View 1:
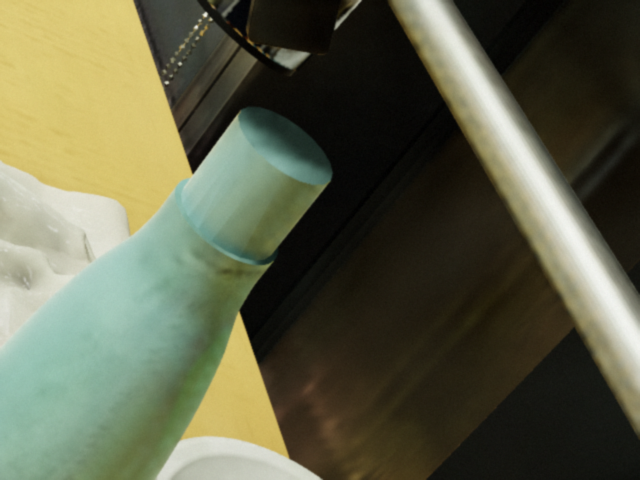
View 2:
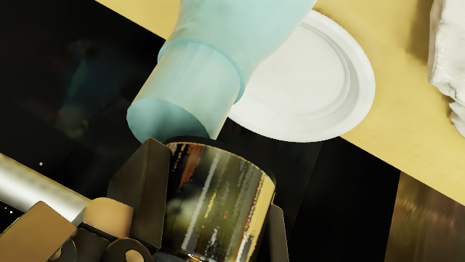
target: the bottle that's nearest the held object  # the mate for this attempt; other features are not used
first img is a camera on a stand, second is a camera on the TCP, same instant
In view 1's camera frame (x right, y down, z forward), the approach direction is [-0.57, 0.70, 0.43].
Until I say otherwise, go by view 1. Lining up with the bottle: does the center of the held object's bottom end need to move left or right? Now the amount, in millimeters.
right, 28.7 mm
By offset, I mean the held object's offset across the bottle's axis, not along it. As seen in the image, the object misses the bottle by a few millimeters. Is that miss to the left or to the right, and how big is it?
To the left, 28.7 mm
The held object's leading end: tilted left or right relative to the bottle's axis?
left
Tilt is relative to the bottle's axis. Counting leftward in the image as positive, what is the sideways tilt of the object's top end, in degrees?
-5°
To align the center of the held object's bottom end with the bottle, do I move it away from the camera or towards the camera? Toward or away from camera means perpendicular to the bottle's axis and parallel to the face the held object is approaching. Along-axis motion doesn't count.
towards
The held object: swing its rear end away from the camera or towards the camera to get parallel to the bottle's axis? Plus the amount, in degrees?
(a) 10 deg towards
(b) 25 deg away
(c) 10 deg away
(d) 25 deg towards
a
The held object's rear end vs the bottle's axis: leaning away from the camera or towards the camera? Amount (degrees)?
away, 10 deg
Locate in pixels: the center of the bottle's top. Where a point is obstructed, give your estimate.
(286, 144)
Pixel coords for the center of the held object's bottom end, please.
(241, 31)
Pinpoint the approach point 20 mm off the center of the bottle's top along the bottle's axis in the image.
(327, 91)
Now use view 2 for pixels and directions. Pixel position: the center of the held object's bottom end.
(217, 167)
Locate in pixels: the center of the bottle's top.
(168, 132)
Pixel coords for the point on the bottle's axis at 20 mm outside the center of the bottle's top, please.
(143, 177)
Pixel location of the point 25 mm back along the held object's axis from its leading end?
(190, 244)
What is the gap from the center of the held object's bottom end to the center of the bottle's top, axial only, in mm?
17.8 mm
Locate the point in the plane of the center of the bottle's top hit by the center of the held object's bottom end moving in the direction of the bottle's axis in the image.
(236, 124)
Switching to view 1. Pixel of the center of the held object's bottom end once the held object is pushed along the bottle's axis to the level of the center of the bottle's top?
(207, 79)
